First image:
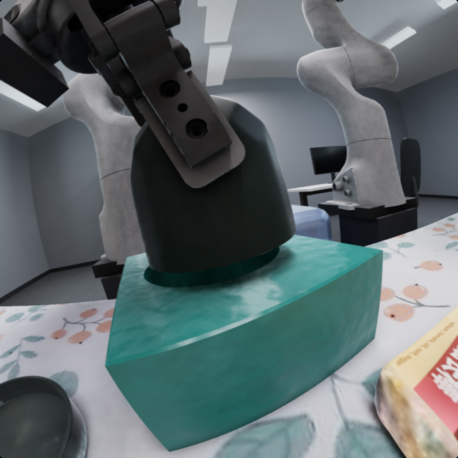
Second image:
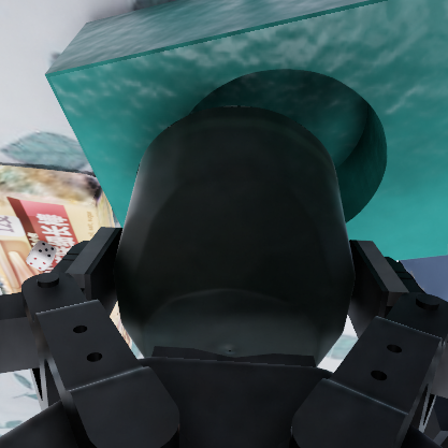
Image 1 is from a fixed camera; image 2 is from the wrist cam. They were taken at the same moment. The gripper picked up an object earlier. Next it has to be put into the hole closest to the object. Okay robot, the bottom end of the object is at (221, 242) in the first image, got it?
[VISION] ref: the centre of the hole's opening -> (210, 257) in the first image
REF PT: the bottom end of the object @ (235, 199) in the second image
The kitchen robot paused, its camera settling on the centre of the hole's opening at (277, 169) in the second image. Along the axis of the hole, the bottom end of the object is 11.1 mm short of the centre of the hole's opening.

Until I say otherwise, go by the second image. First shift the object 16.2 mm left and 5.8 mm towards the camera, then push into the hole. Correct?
Not yet. That move goes the wrong way. Swing the object's rear end 3° away from the camera, pivoting on its leading end. Move the object 16.2 mm right and 5.8 mm towards the camera. Then guide it straight in.

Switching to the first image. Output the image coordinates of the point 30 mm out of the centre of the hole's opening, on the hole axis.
(200, 207)

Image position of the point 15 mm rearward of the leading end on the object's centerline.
(214, 214)

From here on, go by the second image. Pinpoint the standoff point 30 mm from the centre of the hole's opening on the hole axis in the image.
(280, 221)

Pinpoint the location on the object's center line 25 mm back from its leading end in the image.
(234, 243)

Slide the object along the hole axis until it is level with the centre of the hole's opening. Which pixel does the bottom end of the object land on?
(236, 182)

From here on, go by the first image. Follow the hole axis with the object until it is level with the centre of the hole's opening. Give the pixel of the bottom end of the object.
(225, 262)

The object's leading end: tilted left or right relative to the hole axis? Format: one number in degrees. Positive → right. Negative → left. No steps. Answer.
3

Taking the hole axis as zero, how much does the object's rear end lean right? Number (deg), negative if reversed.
-3

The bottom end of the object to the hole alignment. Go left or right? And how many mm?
7.6 mm left
